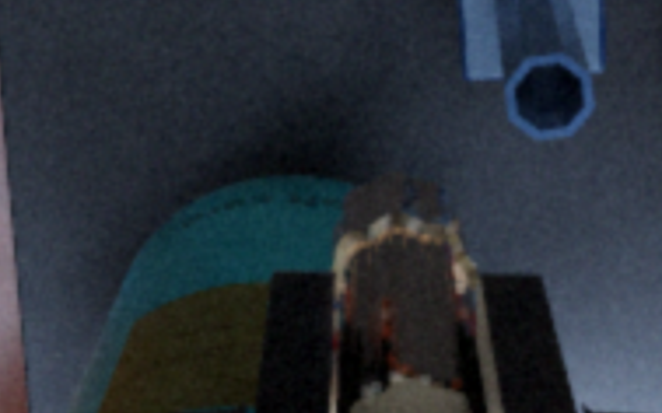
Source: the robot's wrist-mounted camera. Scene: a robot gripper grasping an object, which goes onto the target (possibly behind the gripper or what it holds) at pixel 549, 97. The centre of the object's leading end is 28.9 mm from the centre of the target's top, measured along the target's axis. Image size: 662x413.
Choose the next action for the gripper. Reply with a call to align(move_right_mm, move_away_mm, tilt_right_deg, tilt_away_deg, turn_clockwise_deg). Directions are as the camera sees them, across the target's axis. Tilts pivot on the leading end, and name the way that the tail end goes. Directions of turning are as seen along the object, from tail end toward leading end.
align(21.7, -7.5, -3, -1, 0)
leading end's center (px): (397, 231)
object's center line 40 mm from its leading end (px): (408, 380)
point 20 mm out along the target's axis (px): (558, 144)
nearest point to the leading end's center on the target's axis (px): (563, 167)
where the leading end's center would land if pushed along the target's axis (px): (402, 154)
